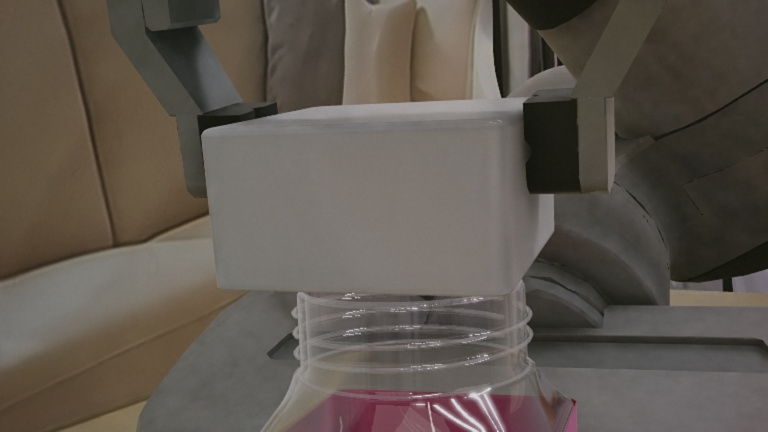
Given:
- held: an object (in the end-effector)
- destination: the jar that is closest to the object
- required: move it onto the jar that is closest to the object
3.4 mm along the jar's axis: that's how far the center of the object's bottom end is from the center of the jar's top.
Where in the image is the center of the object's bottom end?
(399, 257)
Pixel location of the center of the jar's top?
(410, 283)
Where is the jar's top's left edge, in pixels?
(295, 288)
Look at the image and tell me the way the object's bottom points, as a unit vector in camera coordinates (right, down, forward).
[0.06, 0.98, 0.18]
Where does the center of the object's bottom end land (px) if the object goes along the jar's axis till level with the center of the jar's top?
(400, 274)
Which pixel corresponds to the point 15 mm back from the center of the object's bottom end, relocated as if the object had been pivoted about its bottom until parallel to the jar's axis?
(396, 183)
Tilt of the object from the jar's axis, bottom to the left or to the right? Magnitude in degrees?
right, 1°
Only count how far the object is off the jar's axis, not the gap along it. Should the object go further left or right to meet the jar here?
right
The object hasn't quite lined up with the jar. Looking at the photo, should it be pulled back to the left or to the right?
It should be pulled back to the right.
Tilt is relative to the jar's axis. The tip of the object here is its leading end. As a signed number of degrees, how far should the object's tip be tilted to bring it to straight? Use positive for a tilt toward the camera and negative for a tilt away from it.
+6°
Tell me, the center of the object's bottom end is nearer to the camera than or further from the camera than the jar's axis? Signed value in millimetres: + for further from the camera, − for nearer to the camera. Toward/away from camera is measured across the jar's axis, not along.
12.6
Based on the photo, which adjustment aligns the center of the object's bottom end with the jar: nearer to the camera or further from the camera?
nearer
